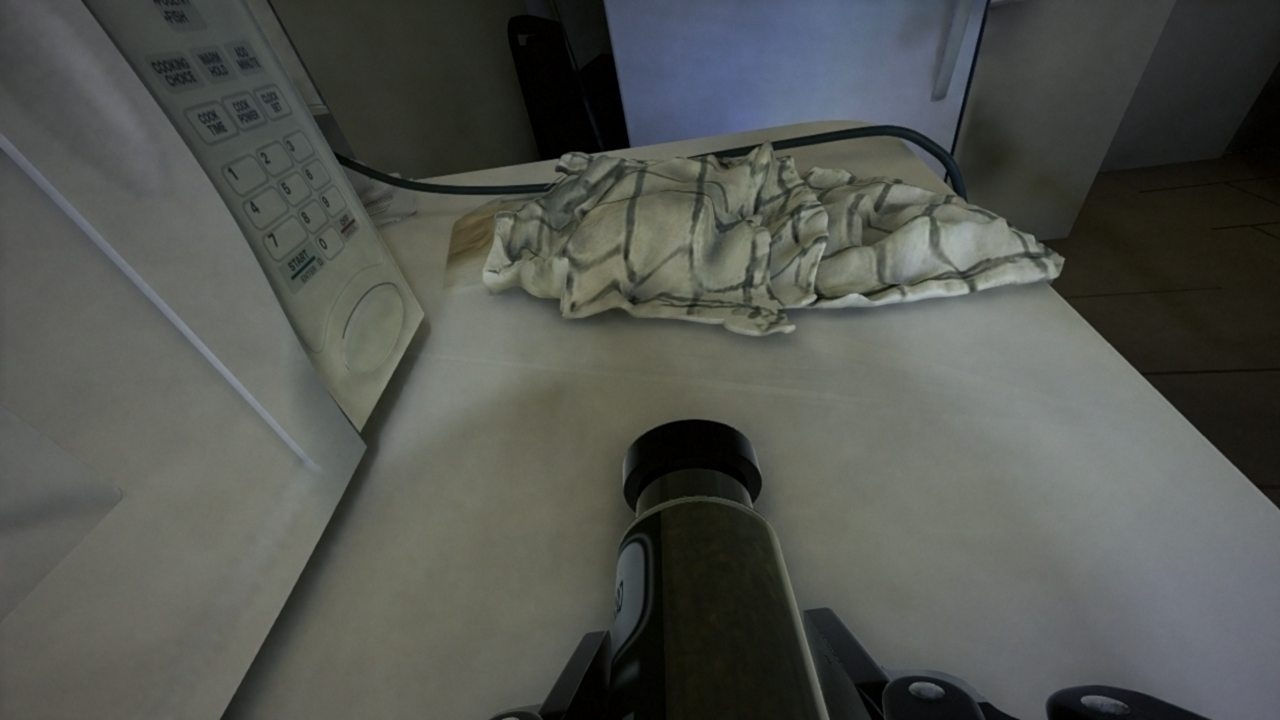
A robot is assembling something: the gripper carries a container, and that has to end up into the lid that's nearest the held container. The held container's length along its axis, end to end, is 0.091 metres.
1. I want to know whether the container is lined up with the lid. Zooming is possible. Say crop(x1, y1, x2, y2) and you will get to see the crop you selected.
crop(510, 240, 990, 720)
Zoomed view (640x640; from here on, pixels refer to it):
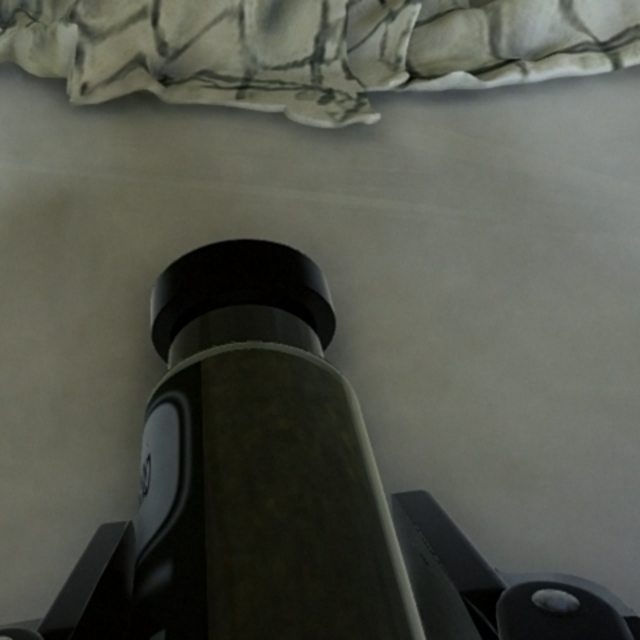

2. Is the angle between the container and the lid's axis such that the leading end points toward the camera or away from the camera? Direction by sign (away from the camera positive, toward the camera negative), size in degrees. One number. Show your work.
If it were straight, the container would be seen about 59° from end-on
It's seen about 50° from end-on
Its tail end leans 59 - 50 = 9° toward the camera, so its leading end points away from the camera
Final answer: 9

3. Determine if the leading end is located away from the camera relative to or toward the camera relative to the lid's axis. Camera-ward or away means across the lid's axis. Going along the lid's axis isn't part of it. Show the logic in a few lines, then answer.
Leading end at (244, 360), lid at (243, 335)
Gap along the axis ≈ 8.3 mm
Pushed straight in, it lands at (241, 328)
Its miss has a component of 7.5 px toward the camera
Scale that way ≈ 2.42 px/mm
Offset = 7.5 / 2.42 = 3.1 mm
Final answer: toward

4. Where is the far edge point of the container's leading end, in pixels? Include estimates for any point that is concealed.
(250, 408)

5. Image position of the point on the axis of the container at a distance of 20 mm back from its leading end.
(253, 441)
